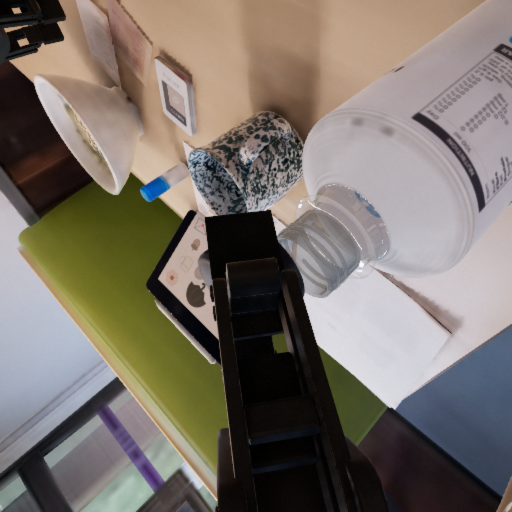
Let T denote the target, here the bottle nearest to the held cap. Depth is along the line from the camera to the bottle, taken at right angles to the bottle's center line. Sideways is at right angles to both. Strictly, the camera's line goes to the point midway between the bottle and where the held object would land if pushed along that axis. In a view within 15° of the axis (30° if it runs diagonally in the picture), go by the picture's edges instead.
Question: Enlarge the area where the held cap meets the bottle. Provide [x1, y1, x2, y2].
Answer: [210, 180, 370, 340]
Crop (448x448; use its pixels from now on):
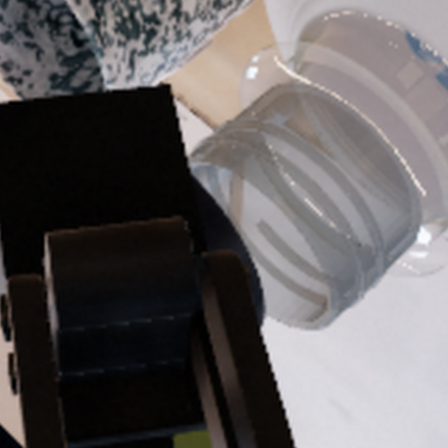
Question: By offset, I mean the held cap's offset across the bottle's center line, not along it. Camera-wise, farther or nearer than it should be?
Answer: Farther
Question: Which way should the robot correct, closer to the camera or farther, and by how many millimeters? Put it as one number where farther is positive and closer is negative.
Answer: -3 mm
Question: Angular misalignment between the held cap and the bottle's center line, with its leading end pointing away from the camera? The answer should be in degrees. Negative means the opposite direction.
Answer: 0
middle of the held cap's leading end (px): (166, 230)
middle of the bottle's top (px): (249, 247)
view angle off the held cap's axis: 67 degrees
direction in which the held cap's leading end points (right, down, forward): [0.72, -0.59, 0.37]
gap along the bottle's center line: 5 mm
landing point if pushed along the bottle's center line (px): (197, 204)
